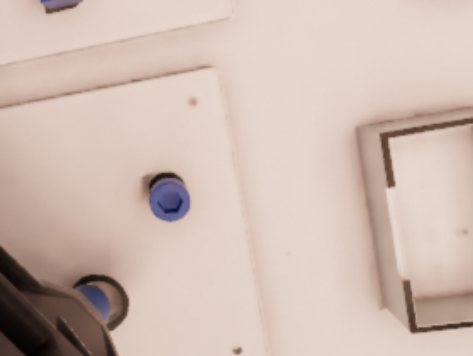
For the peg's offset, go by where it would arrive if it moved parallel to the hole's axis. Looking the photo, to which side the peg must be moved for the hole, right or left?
Right
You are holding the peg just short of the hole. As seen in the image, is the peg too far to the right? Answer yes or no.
No
